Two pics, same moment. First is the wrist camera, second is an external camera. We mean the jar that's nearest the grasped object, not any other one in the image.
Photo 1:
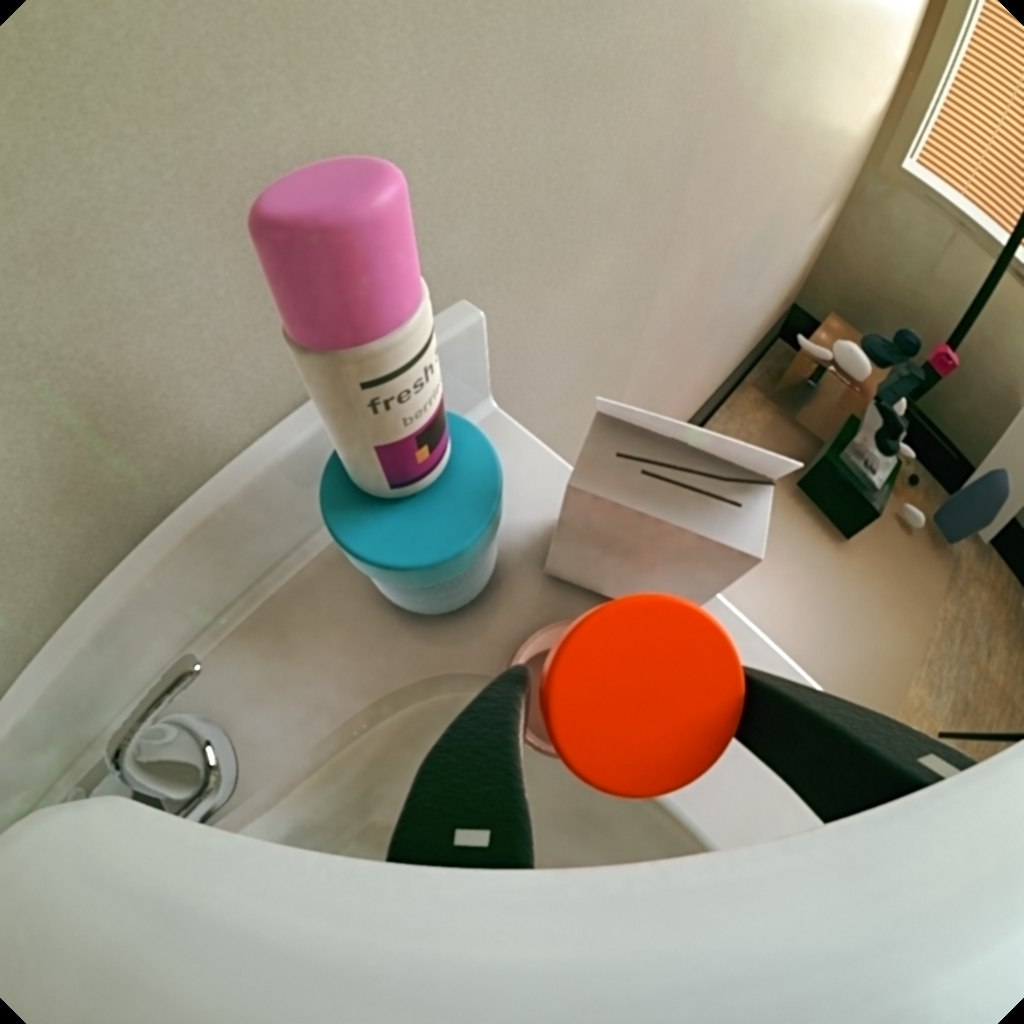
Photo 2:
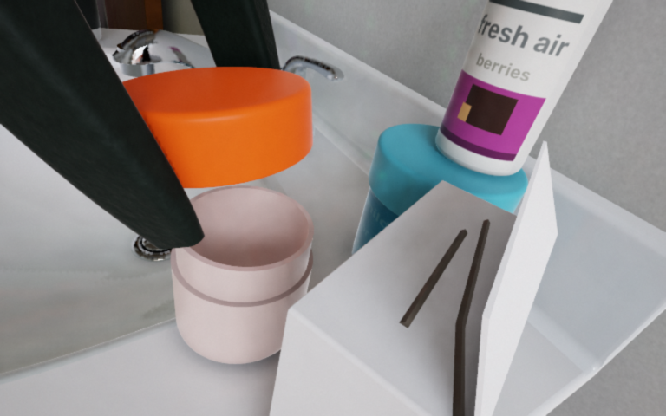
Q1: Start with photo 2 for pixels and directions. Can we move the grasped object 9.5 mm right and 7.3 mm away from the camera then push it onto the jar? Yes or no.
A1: No. Swing the grasped object's tail end 9.7° right and 5.8° toward the camera, pivoting on its leading end. Then make that move, and slide it straight on.
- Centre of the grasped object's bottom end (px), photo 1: (634, 692)
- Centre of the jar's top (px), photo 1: (578, 687)
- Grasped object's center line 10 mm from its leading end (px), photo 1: (643, 695)
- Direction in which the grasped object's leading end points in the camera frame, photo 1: [-0.01, 0.26, 0.97]
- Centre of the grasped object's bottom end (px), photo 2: (220, 145)
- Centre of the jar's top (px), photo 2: (247, 222)
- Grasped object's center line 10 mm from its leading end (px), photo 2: (214, 112)
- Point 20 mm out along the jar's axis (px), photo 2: (250, 176)
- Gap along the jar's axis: 34.8 mm
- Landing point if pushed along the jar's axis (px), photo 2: (219, 234)
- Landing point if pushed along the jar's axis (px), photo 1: (608, 700)
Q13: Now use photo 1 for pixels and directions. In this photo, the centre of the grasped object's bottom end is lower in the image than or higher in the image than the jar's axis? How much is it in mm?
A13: Lower, 5.4 mm
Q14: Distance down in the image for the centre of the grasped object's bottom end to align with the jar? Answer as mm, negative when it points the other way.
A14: -5.4
